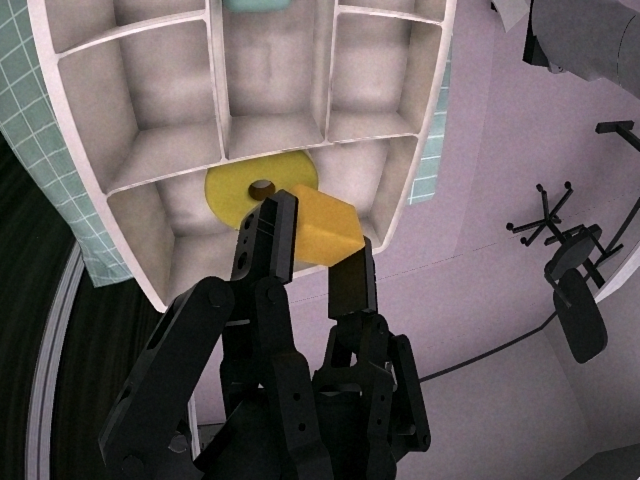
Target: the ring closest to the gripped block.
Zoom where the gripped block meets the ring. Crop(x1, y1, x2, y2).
crop(100, 0, 430, 330)
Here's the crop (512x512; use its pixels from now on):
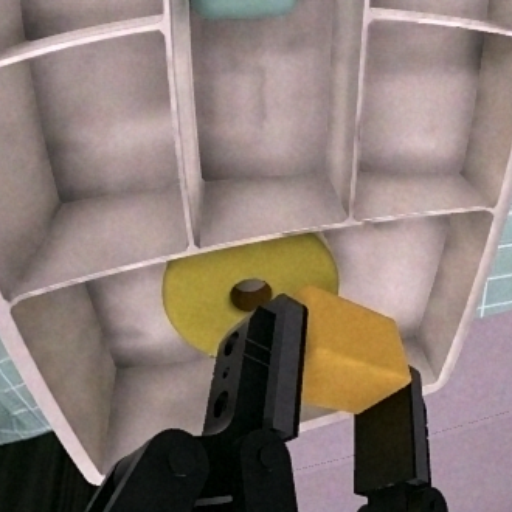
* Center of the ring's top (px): [251, 299]
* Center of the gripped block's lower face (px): [327, 322]
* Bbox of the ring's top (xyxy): [163, 221, 338, 362]
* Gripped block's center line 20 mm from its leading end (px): [339, 381]
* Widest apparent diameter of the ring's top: 176 px
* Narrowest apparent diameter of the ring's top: 140 px
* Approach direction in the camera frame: [-0.20, -0.72, 0.66]
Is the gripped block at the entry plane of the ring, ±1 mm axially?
No
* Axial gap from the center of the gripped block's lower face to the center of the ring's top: 0.0329 m
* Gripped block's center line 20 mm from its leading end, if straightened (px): [341, 370]
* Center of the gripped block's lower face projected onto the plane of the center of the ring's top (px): [310, 261]
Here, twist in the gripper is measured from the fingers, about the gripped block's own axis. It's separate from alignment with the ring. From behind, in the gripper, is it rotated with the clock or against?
against
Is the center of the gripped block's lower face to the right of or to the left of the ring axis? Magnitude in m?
Right, 0.0229 m
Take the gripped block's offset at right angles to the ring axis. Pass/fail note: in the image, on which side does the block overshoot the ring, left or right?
Right
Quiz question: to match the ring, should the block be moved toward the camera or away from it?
Away from it
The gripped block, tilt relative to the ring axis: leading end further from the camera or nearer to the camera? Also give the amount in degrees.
Nearer, 14°
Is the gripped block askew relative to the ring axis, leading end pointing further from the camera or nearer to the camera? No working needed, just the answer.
Nearer
